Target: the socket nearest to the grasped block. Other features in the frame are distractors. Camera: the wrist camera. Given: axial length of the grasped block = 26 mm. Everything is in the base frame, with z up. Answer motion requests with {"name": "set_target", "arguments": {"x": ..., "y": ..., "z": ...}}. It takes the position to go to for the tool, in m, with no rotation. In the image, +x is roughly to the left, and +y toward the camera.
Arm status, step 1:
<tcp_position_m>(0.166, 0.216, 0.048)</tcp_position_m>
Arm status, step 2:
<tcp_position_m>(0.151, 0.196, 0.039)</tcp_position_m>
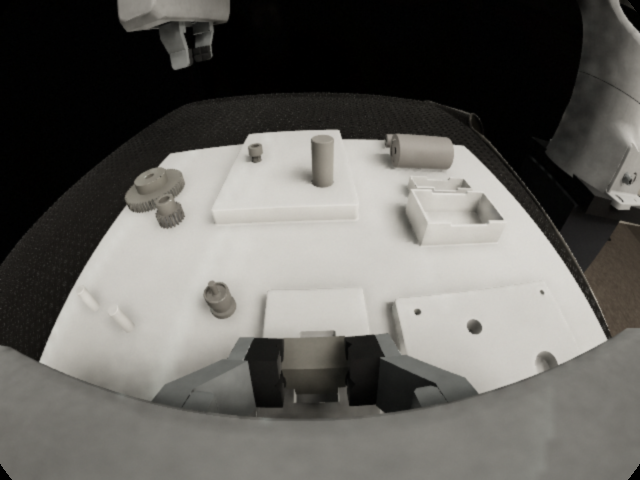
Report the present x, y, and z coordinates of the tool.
(0.151, 0.196, 0.039)
